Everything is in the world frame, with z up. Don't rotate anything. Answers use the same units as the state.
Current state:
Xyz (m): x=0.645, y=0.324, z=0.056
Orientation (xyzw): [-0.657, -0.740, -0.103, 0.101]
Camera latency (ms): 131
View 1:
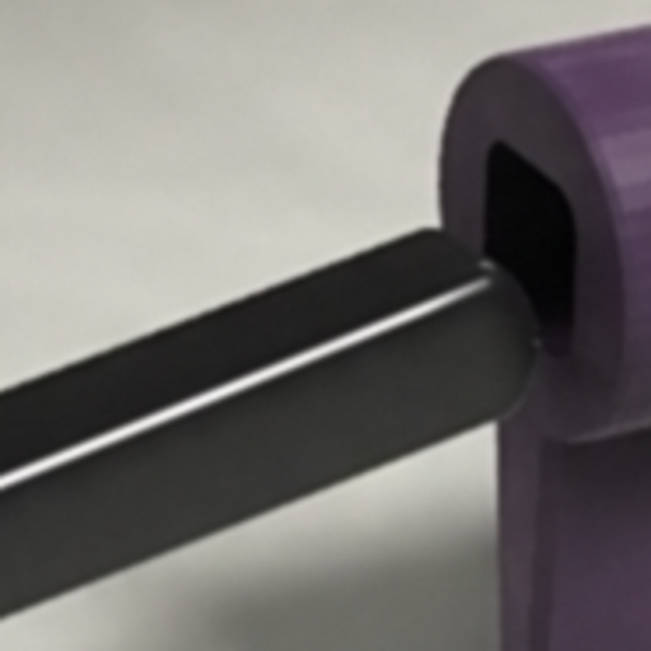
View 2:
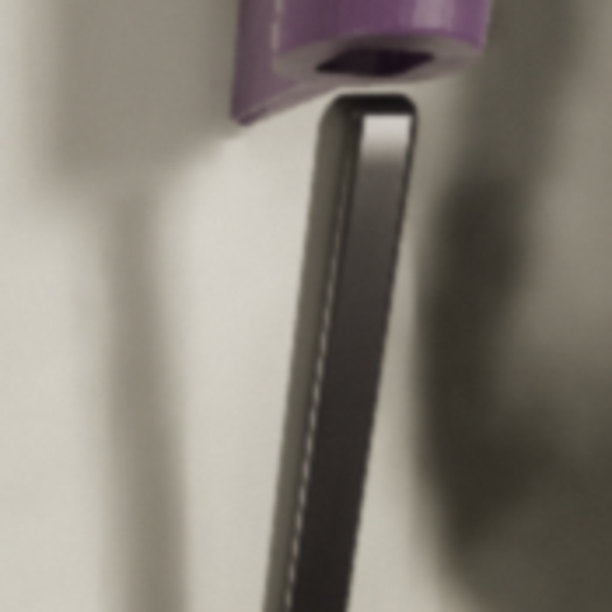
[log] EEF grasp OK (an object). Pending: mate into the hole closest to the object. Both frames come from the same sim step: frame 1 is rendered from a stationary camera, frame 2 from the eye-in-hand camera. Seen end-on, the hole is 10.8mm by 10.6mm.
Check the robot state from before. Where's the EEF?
x=0.645, y=0.324, z=0.056
